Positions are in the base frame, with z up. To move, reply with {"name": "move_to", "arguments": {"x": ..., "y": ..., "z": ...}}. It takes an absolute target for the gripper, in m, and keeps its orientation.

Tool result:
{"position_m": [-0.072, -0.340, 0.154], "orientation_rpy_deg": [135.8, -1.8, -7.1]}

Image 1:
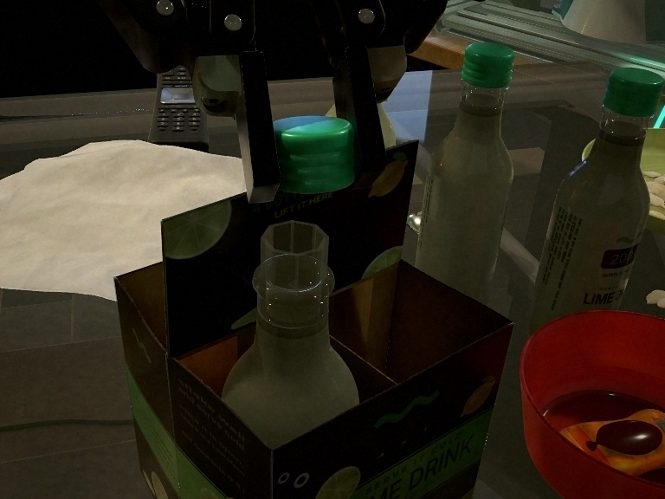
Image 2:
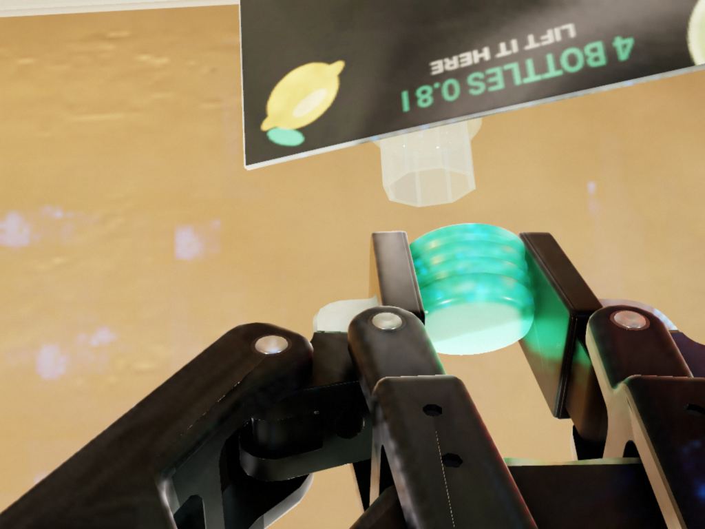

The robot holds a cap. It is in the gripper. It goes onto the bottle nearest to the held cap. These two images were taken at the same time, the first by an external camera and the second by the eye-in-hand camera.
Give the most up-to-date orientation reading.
[135.8, -1.8, -7.1]
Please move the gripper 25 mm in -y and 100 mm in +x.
{"name": "move_to", "arguments": {"x": 0.028, "y": -0.365, "z": 0.154}}
